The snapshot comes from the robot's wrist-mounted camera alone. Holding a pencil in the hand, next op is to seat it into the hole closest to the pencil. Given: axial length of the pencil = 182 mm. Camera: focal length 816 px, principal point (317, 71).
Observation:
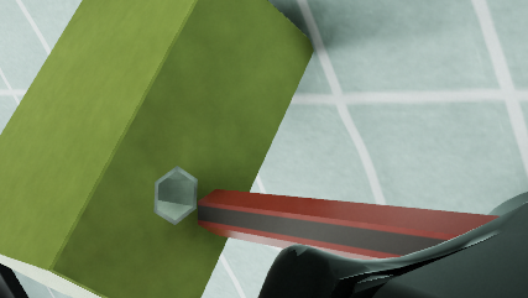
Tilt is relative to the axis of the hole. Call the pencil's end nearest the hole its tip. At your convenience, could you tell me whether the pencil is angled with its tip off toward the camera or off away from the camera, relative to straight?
Away
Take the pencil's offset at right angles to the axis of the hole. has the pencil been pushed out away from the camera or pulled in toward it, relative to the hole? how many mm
pushed out away from the camera, 7 mm
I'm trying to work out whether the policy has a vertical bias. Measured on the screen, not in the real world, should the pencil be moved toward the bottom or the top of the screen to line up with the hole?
Top
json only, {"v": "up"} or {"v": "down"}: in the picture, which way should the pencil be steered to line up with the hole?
{"v": "up"}
